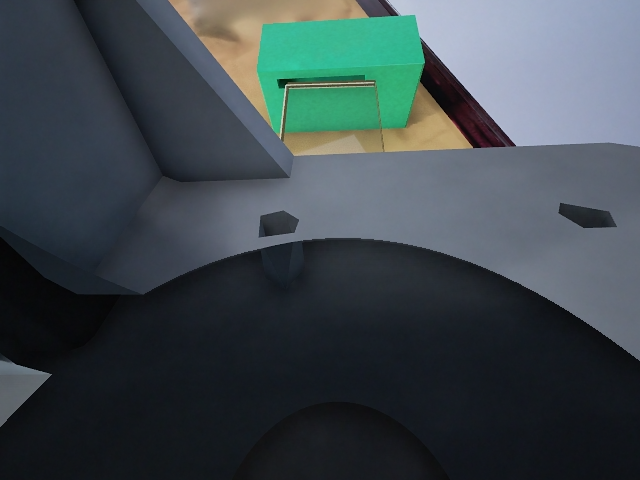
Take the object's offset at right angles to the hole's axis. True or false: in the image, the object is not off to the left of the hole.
True
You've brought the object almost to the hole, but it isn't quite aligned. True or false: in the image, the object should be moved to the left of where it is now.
True
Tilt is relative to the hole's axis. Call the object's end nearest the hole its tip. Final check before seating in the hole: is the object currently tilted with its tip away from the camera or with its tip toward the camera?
It is tilted with its tip 3° away from the camera.
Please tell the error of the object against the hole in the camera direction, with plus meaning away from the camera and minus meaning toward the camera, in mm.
-13.0 mm
